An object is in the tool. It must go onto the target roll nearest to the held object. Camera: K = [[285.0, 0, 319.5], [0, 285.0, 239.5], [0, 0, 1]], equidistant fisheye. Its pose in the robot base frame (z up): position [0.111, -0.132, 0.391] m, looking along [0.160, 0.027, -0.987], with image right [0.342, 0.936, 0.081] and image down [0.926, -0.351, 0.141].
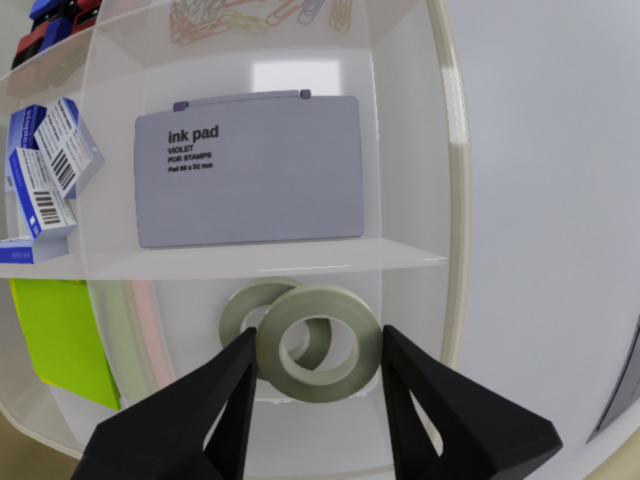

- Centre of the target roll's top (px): [274, 336]
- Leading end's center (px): [319, 341]
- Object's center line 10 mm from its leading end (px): [319, 352]
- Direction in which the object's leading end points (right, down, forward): [-0.01, -0.07, 1.00]
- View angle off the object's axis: 24°
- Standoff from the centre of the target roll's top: 6.8 mm
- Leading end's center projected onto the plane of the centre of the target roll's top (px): [317, 334]
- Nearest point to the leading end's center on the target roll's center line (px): [273, 344]

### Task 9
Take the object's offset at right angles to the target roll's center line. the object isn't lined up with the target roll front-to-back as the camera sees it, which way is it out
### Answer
forward, toward the camera

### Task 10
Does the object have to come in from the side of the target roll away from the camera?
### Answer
No

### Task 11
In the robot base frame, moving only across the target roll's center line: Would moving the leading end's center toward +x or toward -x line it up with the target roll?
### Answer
-x

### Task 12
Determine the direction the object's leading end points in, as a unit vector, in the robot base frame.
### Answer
[0.09, 0.04, -1.00]

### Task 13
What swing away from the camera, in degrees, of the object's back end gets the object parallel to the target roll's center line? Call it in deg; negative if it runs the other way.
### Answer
4

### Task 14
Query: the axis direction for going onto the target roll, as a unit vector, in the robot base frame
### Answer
[0.00, 0.00, -1.00]

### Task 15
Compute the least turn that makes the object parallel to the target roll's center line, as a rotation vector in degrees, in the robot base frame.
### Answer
[-2, 5, 0]
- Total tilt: 6°
